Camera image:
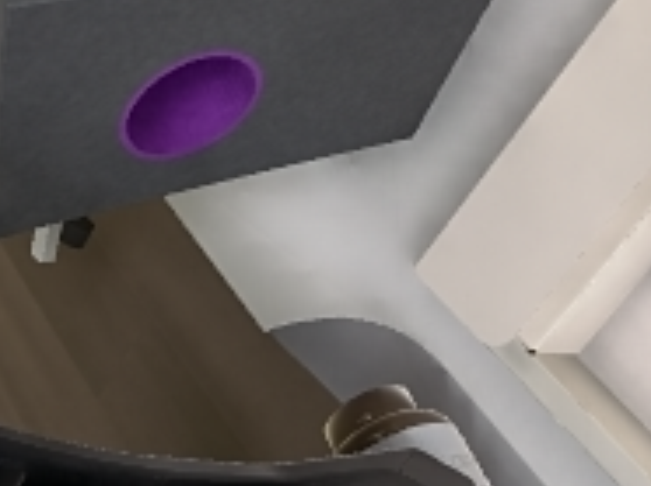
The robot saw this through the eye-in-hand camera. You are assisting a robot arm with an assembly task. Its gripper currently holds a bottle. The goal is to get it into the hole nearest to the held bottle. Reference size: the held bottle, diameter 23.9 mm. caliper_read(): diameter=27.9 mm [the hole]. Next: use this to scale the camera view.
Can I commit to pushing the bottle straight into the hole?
No. Swing the bottle's rear end 12° to the far side, pivoting on its leading end. Then push it straight in.
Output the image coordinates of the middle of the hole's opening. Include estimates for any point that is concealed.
(191, 107)
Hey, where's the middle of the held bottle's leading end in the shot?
(367, 414)
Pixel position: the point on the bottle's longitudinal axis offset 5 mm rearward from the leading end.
(379, 438)
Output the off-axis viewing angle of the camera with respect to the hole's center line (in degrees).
56°
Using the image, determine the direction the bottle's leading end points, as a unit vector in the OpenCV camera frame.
[-0.43, -0.74, 0.51]
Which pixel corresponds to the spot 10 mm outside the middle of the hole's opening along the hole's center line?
(212, 144)
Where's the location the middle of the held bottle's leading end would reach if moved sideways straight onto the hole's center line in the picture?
(366, 415)
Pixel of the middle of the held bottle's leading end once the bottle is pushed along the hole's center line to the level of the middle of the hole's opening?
(192, 106)
